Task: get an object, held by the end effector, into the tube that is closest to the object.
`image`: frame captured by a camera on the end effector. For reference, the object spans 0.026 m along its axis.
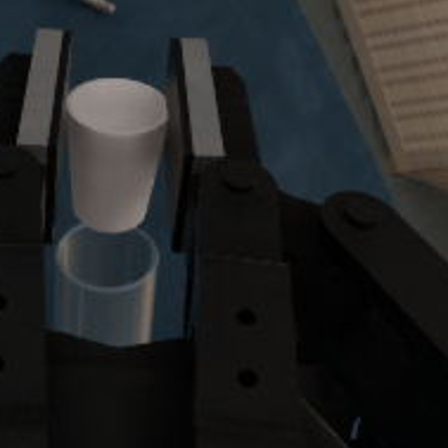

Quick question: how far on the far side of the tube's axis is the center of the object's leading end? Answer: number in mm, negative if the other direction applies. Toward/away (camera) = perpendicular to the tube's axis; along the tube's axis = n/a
7
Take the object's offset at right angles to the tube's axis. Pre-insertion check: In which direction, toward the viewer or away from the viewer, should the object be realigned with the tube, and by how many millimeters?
Toward the viewer, 7 mm
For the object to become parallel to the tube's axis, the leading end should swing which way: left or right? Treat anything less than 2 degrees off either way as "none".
none
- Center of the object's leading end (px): (109, 210)
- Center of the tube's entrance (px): (107, 252)
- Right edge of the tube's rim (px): (153, 255)
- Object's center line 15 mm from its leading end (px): (114, 150)
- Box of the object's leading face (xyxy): [72, 187, 146, 235]
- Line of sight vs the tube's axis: 48 degrees
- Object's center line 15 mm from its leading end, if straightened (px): (112, 151)
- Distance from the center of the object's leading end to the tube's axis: 7 mm
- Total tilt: 2 degrees
